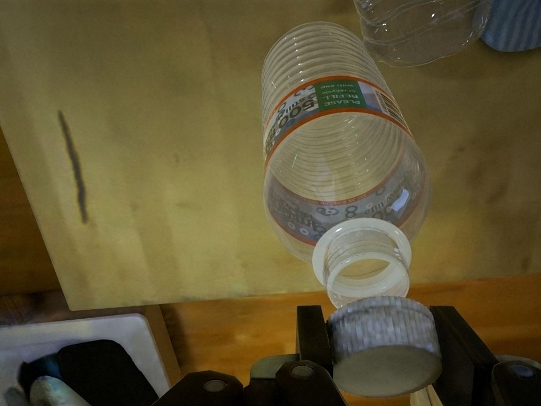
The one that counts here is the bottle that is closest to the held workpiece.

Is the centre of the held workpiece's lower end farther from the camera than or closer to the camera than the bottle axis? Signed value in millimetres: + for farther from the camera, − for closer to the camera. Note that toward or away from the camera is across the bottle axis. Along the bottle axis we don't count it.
-0.3
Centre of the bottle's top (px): (368, 287)
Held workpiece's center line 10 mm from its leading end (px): (383, 358)
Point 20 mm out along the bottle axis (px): (379, 335)
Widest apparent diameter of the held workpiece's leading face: 110 px
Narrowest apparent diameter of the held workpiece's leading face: 58 px
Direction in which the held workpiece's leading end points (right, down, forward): [-0.01, -0.72, 0.70]
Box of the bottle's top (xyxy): [327, 255, 410, 317]
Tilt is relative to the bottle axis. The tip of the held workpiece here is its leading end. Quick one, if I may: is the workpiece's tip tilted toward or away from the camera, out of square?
Toward
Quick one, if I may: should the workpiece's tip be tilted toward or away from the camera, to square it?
Away
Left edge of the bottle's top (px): (327, 296)
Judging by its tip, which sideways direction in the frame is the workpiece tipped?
Right
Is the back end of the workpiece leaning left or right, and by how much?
Left, 3.4°
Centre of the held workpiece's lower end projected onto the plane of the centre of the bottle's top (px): (368, 286)
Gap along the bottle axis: 16.7 mm
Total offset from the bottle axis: 0.4 mm
